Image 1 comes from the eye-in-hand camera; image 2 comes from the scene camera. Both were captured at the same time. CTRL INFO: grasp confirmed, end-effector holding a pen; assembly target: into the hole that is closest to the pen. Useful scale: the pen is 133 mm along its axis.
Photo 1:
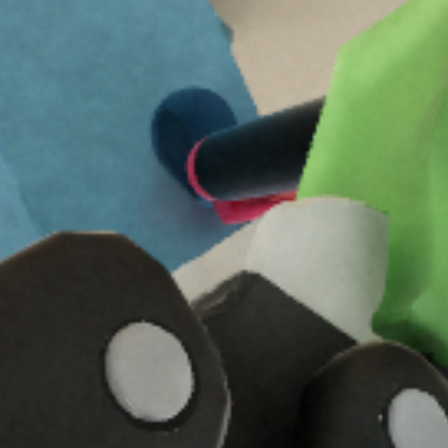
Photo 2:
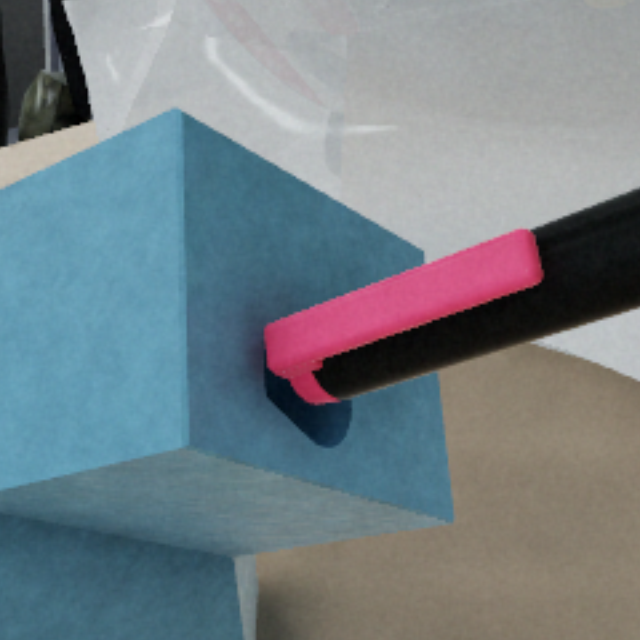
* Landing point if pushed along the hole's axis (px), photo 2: (281, 365)
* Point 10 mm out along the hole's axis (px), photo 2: (378, 364)
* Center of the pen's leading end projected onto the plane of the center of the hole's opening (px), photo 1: (212, 180)
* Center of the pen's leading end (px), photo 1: (219, 178)
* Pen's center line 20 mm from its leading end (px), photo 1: (282, 163)
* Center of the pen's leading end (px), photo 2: (297, 361)
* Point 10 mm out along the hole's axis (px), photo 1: (232, 134)
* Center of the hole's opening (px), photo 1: (200, 144)

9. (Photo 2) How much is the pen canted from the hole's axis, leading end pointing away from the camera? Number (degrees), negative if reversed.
-1.3

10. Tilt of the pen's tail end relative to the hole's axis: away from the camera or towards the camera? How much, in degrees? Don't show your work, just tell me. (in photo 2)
Away, 1.3°

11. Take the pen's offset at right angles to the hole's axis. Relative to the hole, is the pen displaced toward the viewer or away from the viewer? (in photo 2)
Toward the viewer

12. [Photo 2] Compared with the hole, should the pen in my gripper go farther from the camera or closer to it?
It should go farther from the camera.
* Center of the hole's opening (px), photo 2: (309, 382)
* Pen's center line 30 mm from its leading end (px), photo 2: (529, 279)
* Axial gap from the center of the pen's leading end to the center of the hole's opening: 2.3 mm

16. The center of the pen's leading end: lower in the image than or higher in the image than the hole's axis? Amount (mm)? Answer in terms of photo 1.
Lower, 5.8 mm

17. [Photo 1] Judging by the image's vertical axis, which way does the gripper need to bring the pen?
Up
